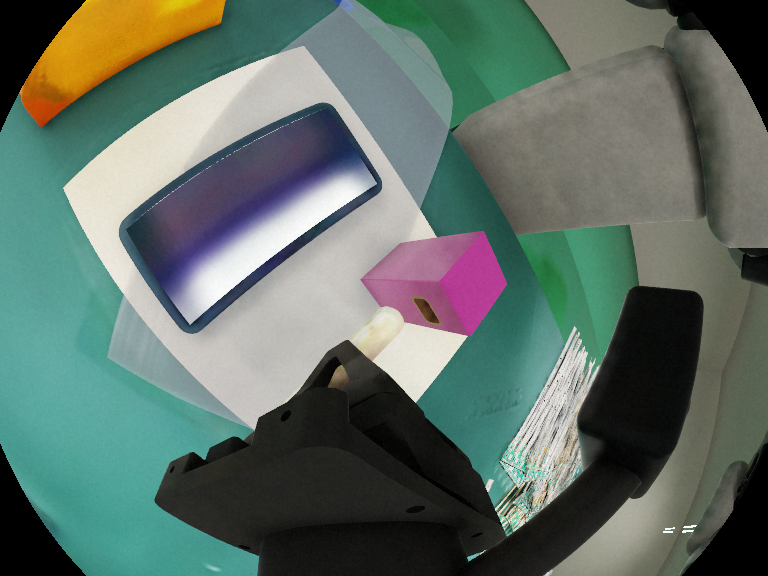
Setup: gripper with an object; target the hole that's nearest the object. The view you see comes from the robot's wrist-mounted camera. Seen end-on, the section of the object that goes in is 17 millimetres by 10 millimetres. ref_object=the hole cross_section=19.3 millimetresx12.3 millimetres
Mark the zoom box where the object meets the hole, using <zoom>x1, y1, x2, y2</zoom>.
<zoom>300, 260, 490, 450</zoom>
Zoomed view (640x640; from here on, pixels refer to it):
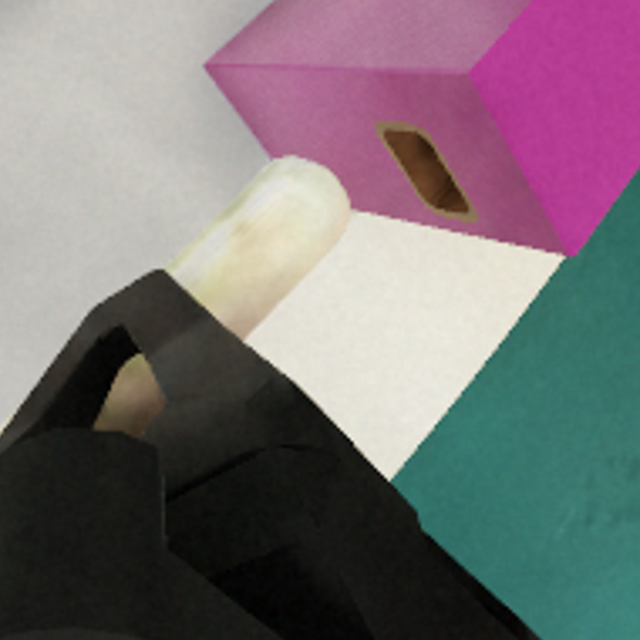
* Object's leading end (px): (329, 177)
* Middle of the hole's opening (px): (426, 172)
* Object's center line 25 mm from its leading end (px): (224, 283)
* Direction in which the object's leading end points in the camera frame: [0.68, -0.65, 0.32]
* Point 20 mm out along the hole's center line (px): (353, 254)
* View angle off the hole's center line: 65 degrees
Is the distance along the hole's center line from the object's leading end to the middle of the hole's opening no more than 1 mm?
No
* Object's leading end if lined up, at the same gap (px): (379, 224)
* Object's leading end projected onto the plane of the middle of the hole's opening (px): (377, 126)
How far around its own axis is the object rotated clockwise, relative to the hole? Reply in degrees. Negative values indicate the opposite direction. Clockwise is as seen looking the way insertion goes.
7
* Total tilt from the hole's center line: 4 degrees
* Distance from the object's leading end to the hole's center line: 12 mm
